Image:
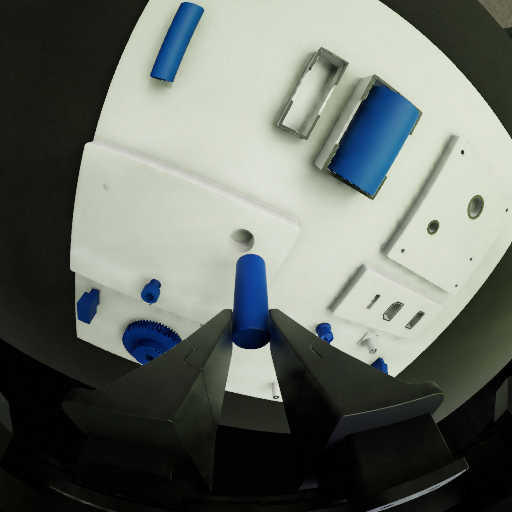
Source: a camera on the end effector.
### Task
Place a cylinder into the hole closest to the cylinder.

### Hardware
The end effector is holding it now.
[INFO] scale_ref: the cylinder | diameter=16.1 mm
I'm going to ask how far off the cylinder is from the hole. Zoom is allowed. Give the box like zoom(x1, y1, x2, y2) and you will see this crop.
zoom(190, 220, 340, 370)
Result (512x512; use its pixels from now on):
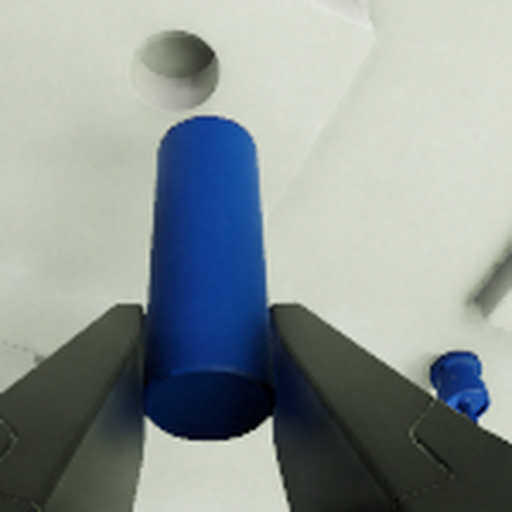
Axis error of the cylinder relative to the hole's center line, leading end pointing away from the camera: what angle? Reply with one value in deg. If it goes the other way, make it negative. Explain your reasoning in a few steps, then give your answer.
Leading end at (207, 154)
30 mm back along its center line: (207, 292)
If it were straight, that would be at (208, 273)
The difference has a component of 19.1 px further from the camera
At about 5.69 px/mm, that's 19.1 / 5.69 = 3.4 mm
Its tail end leans asin(3.4 / 30) = 7° that way, so its leading end points nearer to the camera
So: -7
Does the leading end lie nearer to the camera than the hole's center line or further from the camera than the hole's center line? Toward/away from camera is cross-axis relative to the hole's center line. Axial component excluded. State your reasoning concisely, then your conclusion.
Leading end at (207, 154), hole at (174, 72)
Gap along the axis ≈ 26.3 mm
Pushed straight in, it lands at (207, 79)
Its miss has a component of 6.0 px further from the camera
Scale that way ≈ 4.8 px/mm
Offset = 6.0 / 4.8 = 1.2 mm
So: further
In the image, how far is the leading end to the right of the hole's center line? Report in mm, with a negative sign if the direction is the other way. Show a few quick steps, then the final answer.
Leading end at (207, 154), hole at (174, 72)
Gap along the axis ≈ 26.3 mm
Pushed straight in, it lands at (207, 79)
Its miss has a component of 33.4 px to the right
Scale that way ≈ 5.38 px/mm
Offset = 33.4 / 5.38 = 6.2 mm
So: 6.2
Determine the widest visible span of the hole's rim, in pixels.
91 px
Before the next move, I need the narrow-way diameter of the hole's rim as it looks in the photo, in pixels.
80 px
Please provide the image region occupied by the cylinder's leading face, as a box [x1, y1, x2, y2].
[157, 113, 257, 192]
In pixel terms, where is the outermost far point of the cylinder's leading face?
(205, 192)
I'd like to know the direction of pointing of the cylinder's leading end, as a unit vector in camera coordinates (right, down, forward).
[-0.02, -0.59, 0.81]
